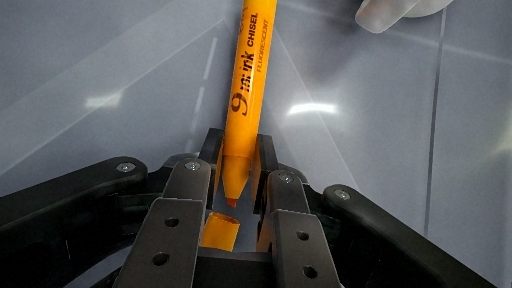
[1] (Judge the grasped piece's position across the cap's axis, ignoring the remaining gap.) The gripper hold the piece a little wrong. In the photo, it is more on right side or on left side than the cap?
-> Right side

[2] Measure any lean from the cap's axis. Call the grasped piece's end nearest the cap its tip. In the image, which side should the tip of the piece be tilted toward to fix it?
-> Left

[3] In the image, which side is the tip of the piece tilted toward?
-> Right

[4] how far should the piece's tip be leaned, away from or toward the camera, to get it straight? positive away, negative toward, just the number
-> -2°
